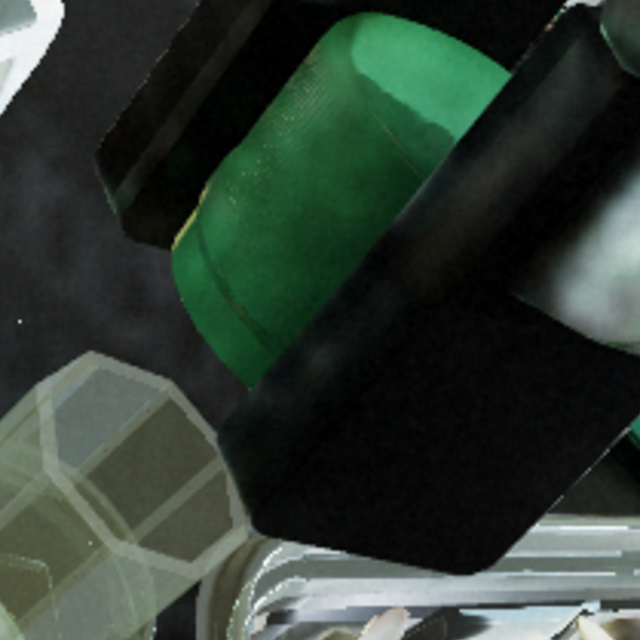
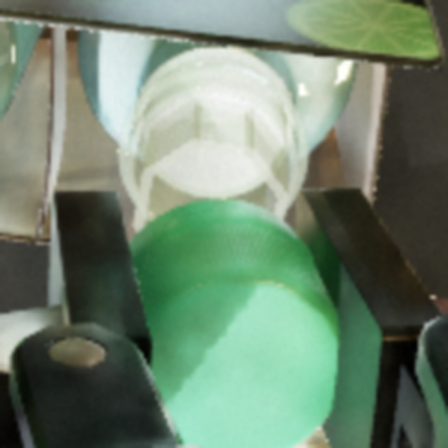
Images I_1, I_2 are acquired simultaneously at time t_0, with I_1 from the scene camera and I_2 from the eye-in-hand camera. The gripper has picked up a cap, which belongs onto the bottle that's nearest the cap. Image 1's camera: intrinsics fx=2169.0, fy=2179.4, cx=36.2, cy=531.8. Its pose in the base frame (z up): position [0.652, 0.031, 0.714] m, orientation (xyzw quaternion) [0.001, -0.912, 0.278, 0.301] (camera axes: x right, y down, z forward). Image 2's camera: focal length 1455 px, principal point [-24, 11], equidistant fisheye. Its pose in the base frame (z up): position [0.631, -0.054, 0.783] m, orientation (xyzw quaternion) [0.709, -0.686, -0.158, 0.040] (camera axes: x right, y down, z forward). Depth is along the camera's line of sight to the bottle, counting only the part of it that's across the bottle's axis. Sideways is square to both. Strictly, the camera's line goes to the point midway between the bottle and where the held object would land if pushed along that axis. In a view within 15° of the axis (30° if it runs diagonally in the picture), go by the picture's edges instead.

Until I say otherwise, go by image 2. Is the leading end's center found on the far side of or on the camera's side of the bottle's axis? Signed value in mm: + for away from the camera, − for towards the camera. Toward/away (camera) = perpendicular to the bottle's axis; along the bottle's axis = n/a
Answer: 3.2
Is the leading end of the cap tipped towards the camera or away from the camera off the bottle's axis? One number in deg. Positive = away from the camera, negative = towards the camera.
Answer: 1
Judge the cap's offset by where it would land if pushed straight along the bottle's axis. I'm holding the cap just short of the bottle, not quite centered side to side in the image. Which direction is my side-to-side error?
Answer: Rightward.
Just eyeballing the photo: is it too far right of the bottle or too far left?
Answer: It's too far right.
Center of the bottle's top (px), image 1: [142, 462]
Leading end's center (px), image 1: [315, 336]
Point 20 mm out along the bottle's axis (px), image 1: [310, 310]
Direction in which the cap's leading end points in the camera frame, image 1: [-0.50, 0.64, 0.59]
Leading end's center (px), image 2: [211, 294]
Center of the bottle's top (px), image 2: [210, 210]
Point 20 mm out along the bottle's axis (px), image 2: [206, 280]
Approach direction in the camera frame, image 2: [0.17, -0.27, 0.95]
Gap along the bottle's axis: 17.0 mm
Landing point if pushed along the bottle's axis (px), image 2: [214, 234]
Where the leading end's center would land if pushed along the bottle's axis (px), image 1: [174, 462]
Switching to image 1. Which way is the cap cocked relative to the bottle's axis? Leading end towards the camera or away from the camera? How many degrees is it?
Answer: 5° towards
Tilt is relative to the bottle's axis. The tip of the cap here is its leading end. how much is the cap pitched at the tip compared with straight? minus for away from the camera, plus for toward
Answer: +5°
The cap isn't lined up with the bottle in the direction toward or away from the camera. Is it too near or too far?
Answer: Too far
